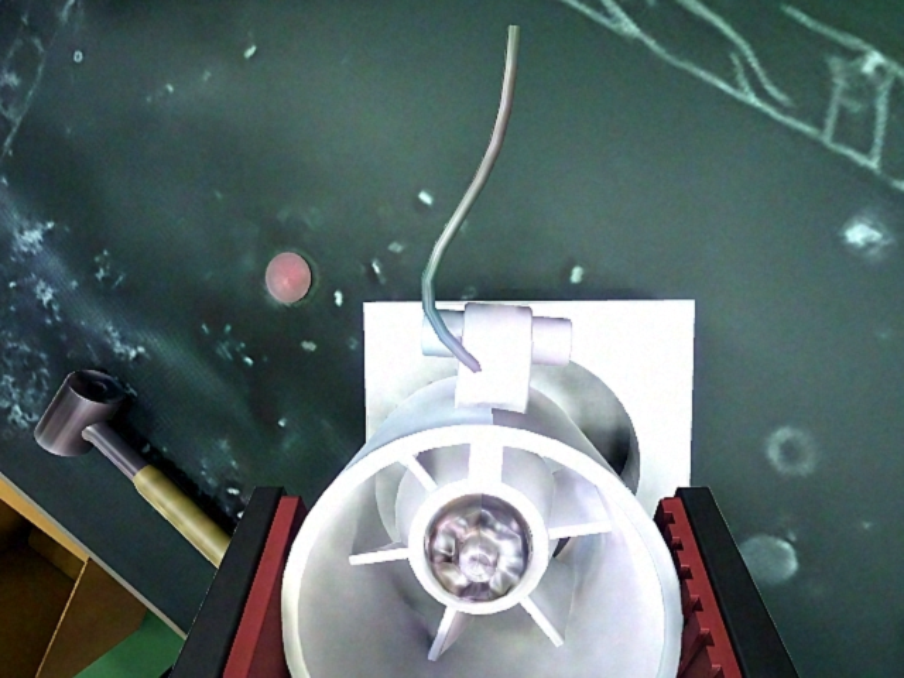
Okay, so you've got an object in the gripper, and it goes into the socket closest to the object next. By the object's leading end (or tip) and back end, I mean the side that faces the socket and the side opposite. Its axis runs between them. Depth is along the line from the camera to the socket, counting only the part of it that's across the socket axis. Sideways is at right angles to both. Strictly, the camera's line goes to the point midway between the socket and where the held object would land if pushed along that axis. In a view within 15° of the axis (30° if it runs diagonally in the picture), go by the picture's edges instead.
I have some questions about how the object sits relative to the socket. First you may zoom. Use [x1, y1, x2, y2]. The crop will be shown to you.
[200, 168, 710, 678]
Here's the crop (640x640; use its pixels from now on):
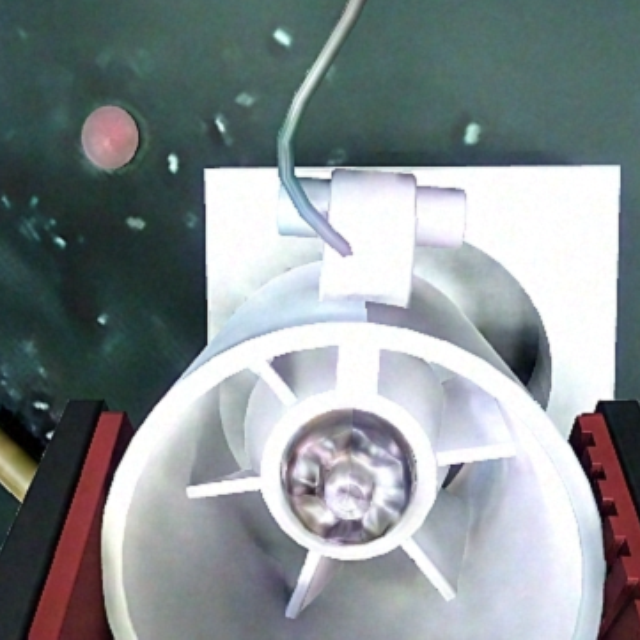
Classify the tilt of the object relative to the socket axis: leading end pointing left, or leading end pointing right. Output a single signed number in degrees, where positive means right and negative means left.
-10
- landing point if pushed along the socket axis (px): [359, 379]
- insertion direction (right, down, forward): [0.23, -0.07, 0.97]
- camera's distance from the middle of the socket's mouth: 14.3 cm
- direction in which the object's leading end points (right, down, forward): [0.05, -0.07, 1.00]
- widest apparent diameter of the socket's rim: 281 px
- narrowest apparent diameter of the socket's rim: 262 px
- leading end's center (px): [348, 399]
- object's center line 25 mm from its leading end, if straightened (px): [319, 454]
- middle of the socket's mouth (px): [407, 364]
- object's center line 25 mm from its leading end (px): [348, 455]
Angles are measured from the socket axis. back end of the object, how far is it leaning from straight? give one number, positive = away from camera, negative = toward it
-4°
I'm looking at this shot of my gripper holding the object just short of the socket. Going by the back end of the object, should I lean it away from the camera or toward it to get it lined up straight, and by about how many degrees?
Away from the camera, 4°
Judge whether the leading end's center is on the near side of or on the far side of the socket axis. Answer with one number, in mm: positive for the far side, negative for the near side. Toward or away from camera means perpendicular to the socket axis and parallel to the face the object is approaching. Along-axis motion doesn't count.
7
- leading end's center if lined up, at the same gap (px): [401, 384]
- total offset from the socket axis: 11 mm
